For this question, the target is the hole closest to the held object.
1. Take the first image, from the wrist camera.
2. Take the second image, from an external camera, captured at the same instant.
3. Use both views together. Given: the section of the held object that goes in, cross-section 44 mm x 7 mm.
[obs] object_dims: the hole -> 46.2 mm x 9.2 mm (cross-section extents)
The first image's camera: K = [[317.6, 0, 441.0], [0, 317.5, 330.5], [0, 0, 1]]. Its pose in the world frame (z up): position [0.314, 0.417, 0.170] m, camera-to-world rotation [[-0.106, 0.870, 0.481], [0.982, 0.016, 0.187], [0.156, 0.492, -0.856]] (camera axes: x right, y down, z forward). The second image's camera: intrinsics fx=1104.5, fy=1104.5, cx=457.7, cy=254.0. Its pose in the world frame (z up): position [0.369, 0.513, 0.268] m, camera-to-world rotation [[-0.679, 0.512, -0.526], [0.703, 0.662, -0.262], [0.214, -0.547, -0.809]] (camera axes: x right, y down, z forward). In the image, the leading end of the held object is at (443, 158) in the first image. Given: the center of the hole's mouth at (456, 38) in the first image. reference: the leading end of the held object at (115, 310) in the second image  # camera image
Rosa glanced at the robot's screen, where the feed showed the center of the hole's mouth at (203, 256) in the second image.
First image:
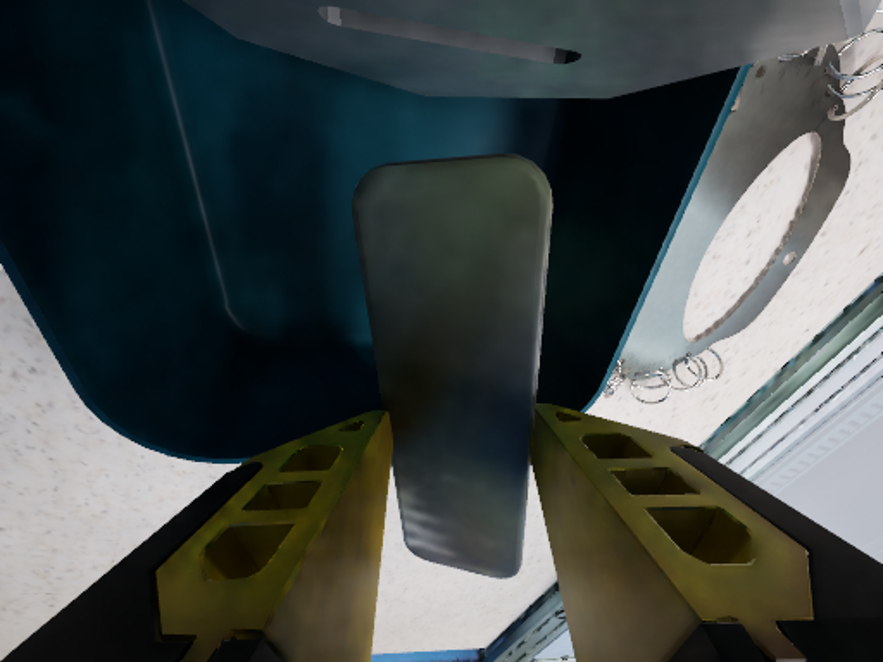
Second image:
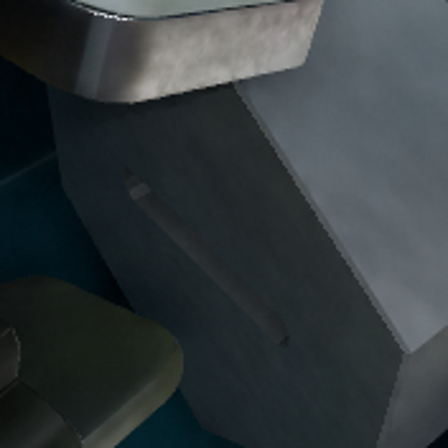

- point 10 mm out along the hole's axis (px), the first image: (449, 107)
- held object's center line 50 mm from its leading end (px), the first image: (452, 368)
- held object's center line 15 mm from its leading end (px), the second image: (46, 363)
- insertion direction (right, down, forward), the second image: [0.68, -0.51, 0.53]
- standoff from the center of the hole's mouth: 18.7 mm
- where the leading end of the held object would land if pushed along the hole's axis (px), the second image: (202, 254)
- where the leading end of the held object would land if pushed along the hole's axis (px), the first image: (455, 38)

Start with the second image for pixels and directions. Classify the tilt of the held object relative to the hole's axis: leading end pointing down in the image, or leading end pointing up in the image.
up

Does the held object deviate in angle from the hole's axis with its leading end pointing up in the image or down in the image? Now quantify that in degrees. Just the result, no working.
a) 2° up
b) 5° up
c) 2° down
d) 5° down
b

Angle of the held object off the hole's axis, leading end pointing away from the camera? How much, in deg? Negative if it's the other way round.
9

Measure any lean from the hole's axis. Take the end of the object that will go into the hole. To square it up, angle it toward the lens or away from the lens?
Toward the lens

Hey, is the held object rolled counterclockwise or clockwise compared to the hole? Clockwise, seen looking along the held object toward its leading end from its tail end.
counterclockwise

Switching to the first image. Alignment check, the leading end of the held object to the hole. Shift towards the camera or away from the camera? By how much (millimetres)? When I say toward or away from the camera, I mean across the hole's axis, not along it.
away, 0.3 mm
